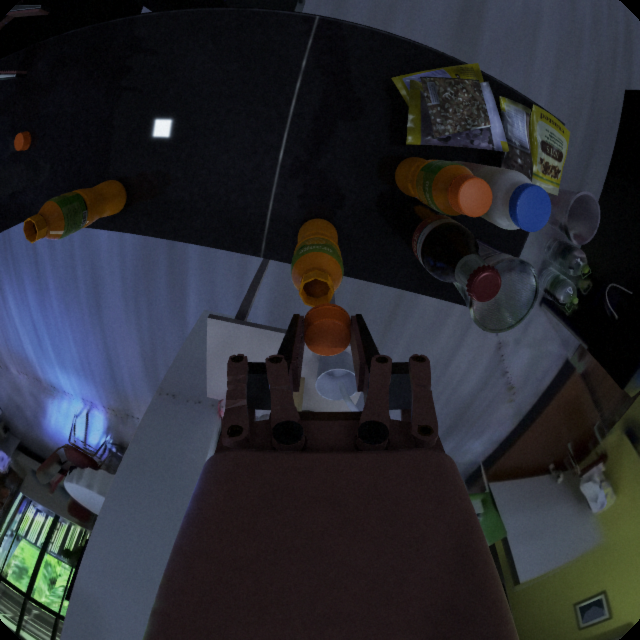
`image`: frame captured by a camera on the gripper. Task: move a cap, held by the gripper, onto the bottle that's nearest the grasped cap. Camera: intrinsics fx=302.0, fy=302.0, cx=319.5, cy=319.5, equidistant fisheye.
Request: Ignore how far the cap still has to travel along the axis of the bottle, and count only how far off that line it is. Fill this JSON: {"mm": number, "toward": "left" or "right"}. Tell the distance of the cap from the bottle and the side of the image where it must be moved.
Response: {"mm": 7.5, "toward": "left"}
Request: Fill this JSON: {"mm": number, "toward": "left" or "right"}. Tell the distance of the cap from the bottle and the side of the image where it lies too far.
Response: {"mm": 7.5, "toward": "right"}
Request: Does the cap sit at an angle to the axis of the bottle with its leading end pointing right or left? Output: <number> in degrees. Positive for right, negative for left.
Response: 0.2
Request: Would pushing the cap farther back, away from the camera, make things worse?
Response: Yes
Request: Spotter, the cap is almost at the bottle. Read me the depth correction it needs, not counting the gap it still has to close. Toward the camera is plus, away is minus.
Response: +7.0 mm
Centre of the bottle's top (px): (316, 293)
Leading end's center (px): (327, 323)
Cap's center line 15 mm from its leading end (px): (327, 337)
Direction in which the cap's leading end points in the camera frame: [0.00, -0.57, 0.82]
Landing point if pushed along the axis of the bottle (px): (326, 301)
